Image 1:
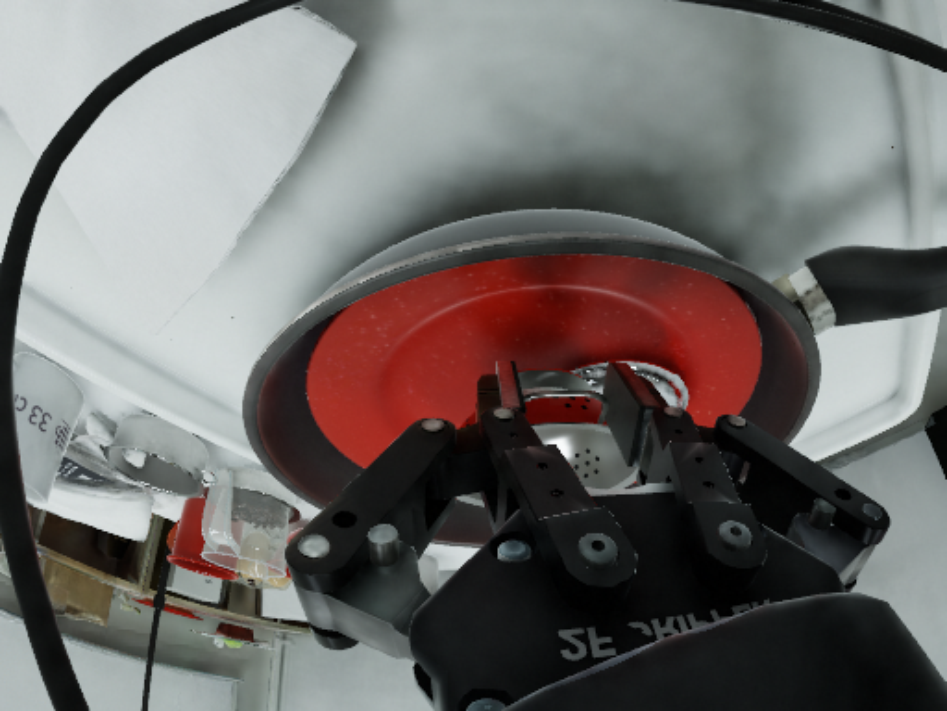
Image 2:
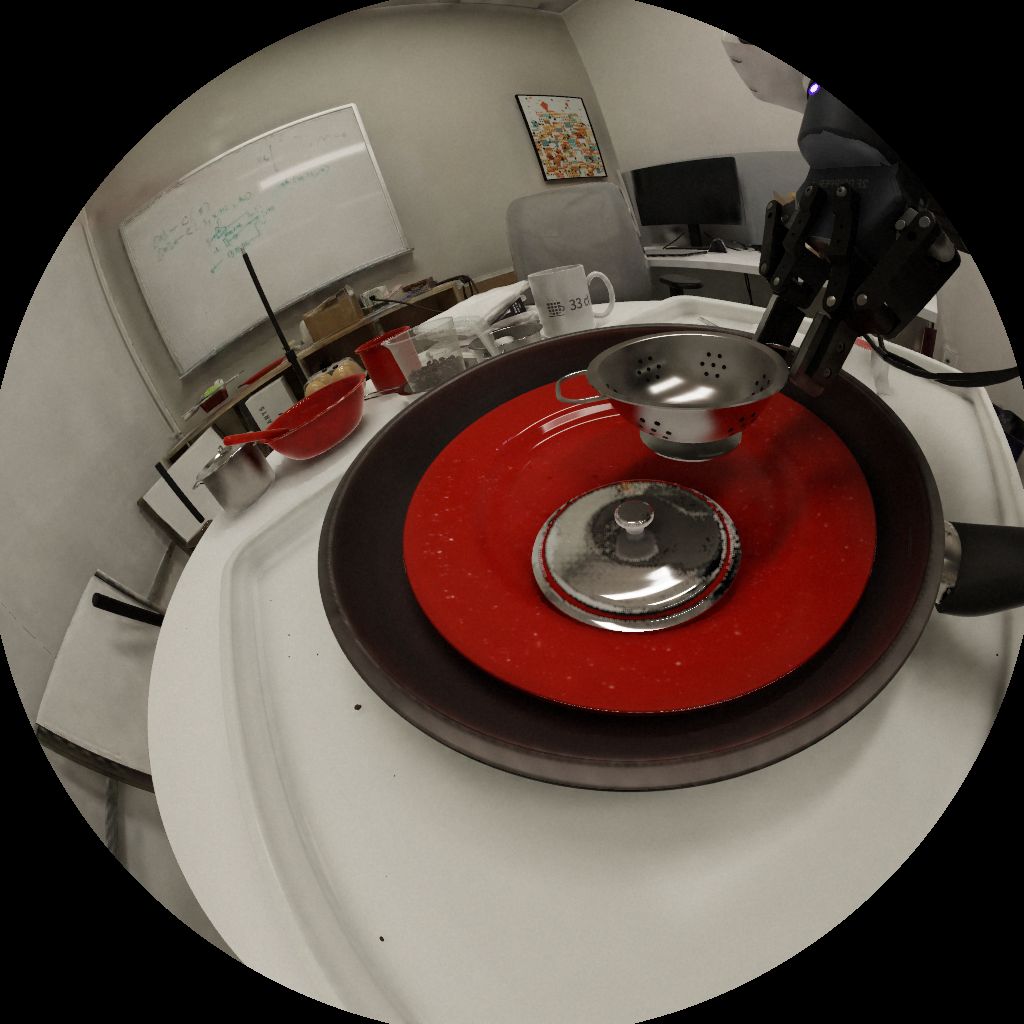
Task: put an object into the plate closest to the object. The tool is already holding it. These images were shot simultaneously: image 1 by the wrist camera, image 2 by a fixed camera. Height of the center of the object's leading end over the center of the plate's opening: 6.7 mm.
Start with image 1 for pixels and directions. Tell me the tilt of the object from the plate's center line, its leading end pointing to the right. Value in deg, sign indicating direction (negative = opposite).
+0.7
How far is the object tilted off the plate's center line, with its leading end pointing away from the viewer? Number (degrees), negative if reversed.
-1.9
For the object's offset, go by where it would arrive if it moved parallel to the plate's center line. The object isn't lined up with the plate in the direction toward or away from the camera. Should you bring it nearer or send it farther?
Farther
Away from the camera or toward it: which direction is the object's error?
Toward the camera.
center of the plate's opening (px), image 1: [539, 421]
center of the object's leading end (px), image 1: [536, 400]
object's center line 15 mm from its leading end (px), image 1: [538, 427]
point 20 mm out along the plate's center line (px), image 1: [542, 453]
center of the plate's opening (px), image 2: [636, 456]
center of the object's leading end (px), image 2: [690, 430]
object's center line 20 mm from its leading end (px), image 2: [689, 397]
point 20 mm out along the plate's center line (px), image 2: [633, 423]
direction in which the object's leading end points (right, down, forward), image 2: [0.30, 0.72, 0.62]
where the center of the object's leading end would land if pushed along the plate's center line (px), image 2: [690, 441]
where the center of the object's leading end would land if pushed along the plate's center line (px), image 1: [535, 389]
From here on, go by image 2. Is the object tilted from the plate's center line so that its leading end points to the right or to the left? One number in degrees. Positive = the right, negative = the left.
+2.1
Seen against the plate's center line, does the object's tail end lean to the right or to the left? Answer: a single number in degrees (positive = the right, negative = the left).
-2.1
